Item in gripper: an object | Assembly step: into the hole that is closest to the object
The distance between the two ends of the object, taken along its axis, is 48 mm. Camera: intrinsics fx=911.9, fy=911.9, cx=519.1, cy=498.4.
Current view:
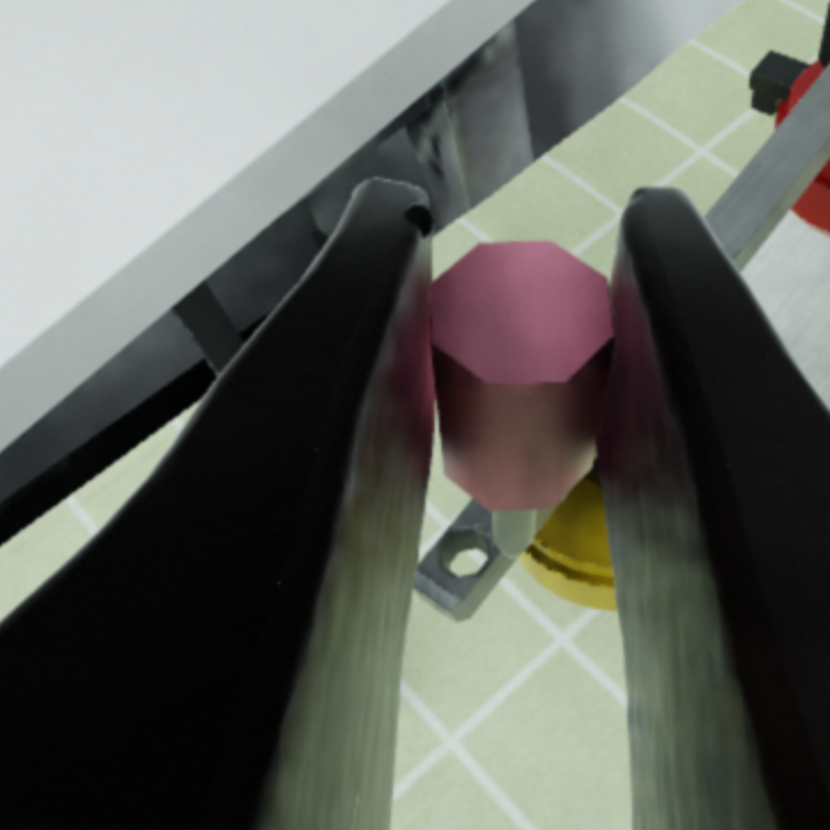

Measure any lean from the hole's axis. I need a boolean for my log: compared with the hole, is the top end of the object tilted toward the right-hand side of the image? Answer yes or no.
yes

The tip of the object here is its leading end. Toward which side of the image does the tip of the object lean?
Left

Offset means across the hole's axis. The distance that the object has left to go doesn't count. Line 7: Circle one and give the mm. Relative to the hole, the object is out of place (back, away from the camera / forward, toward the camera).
Forward, toward the camera, 7.3 mm

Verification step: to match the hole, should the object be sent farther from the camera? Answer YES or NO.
YES
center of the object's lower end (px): (512, 551)
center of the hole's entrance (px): (463, 552)
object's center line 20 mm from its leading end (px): (515, 475)
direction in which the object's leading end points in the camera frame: [-0.02, 0.47, 0.88]
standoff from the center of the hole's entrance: 10.5 mm
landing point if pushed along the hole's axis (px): (521, 581)
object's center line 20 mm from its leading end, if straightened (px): (490, 477)
